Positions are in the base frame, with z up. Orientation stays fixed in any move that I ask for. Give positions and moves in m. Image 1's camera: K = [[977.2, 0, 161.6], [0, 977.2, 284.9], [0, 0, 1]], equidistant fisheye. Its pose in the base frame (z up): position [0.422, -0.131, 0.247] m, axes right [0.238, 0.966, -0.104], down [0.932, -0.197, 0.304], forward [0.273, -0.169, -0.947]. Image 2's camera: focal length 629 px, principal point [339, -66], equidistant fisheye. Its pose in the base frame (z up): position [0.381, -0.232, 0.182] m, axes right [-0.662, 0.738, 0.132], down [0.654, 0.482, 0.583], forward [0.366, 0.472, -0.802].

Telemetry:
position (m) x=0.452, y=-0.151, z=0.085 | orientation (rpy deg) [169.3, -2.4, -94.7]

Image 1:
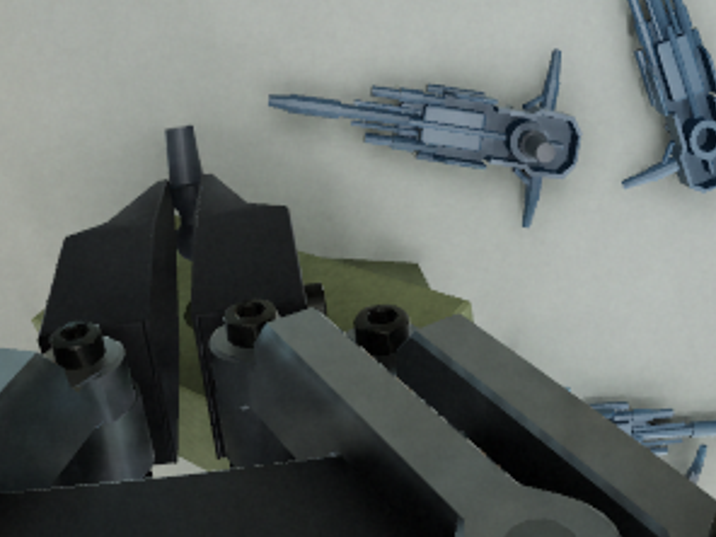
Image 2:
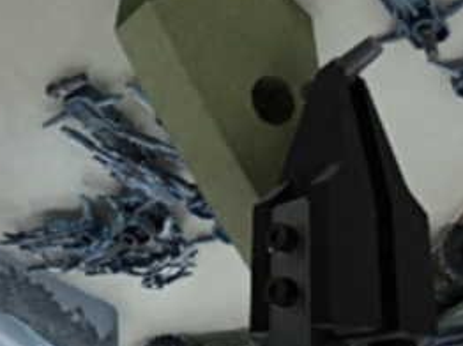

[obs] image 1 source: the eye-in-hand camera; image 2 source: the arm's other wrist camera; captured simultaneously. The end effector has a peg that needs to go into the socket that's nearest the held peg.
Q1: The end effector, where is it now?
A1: x=0.452, y=-0.151, z=0.085
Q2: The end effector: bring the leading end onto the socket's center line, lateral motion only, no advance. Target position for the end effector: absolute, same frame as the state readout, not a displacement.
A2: x=0.451, y=-0.151, z=0.081
